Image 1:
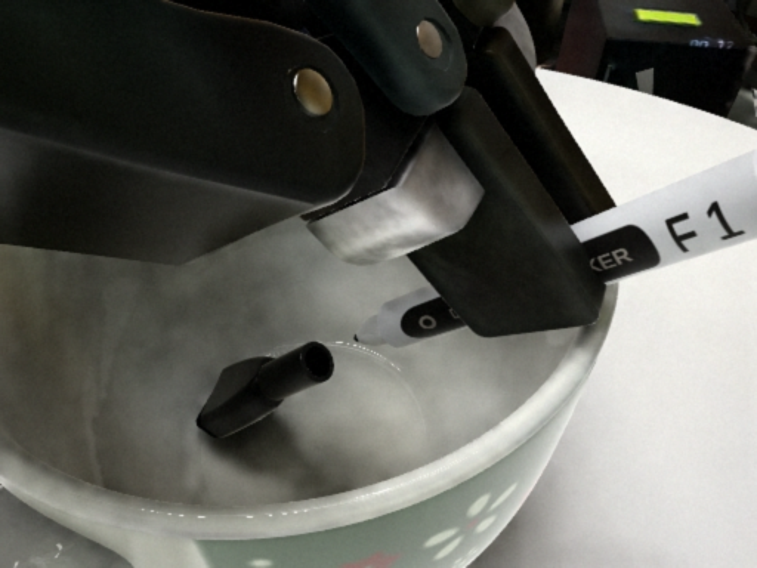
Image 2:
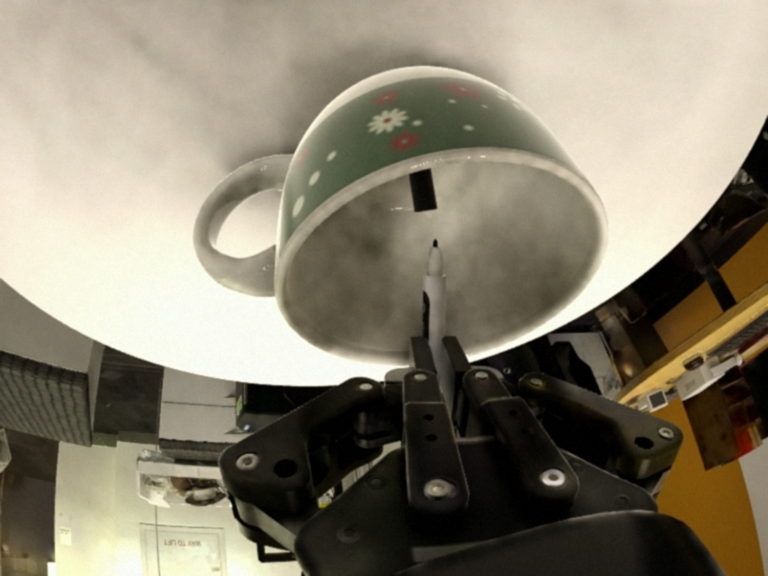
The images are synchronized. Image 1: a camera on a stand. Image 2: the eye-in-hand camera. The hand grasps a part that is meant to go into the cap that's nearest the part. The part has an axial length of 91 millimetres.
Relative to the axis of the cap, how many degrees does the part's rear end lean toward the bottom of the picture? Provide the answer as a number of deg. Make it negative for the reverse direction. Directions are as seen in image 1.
3
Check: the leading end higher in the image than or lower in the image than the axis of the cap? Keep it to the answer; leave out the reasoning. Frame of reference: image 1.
Higher
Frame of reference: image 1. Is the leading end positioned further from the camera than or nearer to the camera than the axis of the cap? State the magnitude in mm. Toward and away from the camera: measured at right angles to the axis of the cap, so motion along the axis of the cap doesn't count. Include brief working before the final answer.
Image 1: leading end at (353, 339), cap at (317, 361)
Image 2: leading end at (435, 238), cap at (426, 210)
Let g be the gap along the axis, d the offset away from image 1's camera, and s the offset downward in image 1
s ≈ -1.2 mm
In image 1 it looks 9.4 mm out along the axis: 0.66 g + 0.75 d = 9.4
In image 2 it looks 12.1 mm out along the axis: 1.0 g + 0.01 d + 0.01 s = 12.1
Solving: g = 12.1 mm, d = 1.9 mm
Final answer: Further, 1.9 mm
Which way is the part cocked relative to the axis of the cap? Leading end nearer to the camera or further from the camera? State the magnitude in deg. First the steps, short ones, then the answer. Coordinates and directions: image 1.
If it were straight, the part would be seen about 46° from end-on
It's seen about 36° from end-on
Its rear end leans 46 - 36 = 10° nearer to the camera, so its leading end points further from the camera
Final answer: Further, 10°
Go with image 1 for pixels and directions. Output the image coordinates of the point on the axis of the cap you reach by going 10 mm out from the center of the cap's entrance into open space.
(344, 349)
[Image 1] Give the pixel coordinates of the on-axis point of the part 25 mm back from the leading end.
(424, 313)
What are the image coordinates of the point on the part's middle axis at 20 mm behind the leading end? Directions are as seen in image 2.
(434, 284)
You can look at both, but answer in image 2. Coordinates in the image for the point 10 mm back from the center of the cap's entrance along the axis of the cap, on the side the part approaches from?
(429, 234)
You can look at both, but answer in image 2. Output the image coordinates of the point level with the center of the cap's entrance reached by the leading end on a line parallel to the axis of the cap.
(431, 210)
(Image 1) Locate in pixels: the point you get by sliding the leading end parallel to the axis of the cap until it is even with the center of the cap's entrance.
(321, 354)
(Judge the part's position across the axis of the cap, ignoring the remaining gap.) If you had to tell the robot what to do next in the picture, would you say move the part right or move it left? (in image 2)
I'd say move it left.
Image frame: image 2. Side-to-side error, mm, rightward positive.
2.2 mm
